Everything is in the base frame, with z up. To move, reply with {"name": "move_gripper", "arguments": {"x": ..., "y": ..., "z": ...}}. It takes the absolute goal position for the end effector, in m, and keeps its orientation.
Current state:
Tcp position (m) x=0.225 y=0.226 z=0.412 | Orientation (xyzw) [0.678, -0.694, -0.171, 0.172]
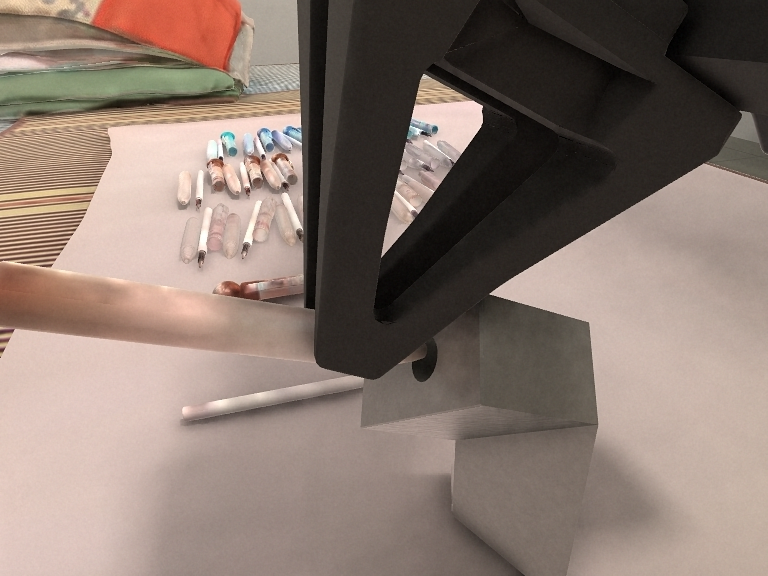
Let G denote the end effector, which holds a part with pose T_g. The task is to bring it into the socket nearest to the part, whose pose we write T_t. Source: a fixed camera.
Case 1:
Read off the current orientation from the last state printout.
[0.678, -0.694, -0.171, 0.172]
